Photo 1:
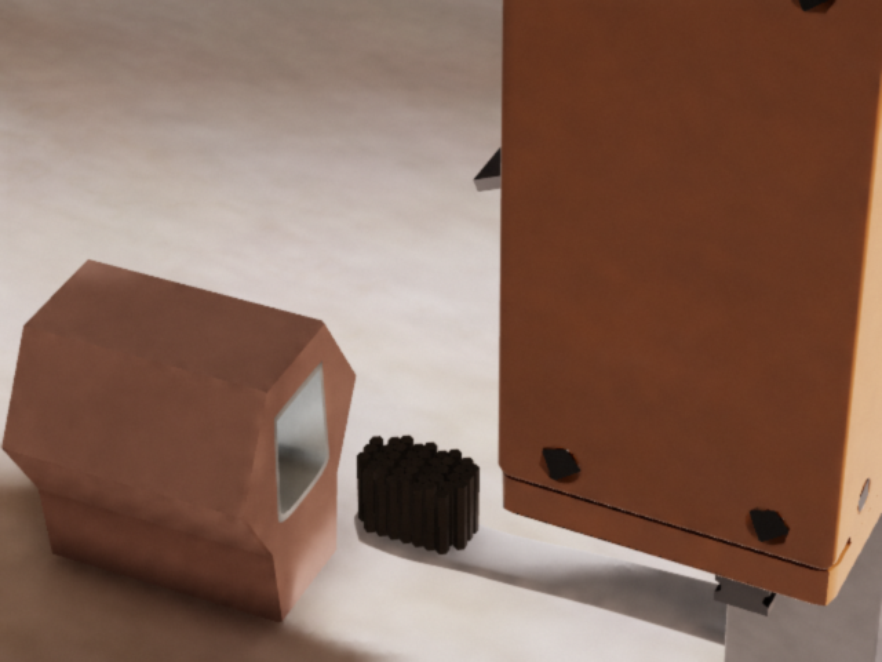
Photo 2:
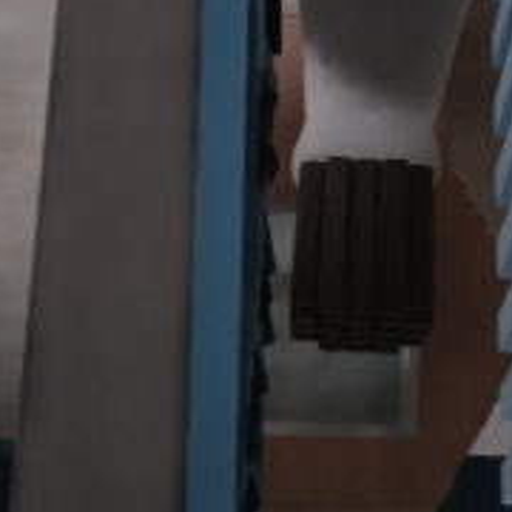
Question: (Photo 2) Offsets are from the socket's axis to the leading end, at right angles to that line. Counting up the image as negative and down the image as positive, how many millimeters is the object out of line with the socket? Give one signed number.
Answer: -2.3 mm
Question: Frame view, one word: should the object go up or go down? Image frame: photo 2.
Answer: down
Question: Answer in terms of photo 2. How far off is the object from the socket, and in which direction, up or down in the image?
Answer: 2.3 mm up
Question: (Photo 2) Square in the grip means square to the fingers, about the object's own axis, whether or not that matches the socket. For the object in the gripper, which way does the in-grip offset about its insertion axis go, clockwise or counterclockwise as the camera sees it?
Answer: clockwise
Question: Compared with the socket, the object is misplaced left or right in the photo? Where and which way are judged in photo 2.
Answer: Right
